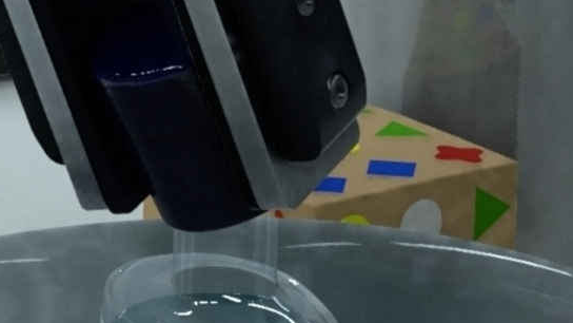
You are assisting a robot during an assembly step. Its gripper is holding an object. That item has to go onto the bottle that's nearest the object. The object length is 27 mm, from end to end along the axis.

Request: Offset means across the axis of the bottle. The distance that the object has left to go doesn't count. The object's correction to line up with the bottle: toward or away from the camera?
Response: Toward
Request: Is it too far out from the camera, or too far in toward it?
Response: Too far out from the camera, 1.7 mm.
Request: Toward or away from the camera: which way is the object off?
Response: Away from the camera
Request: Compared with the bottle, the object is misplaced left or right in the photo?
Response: Right
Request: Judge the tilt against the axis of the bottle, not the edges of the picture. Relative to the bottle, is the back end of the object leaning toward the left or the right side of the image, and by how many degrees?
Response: Toward the left side, 23 degrees
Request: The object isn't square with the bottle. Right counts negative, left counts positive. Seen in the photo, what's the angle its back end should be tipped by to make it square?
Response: -23°
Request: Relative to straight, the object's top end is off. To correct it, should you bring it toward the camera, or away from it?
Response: away
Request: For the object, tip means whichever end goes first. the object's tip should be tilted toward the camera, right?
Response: yes
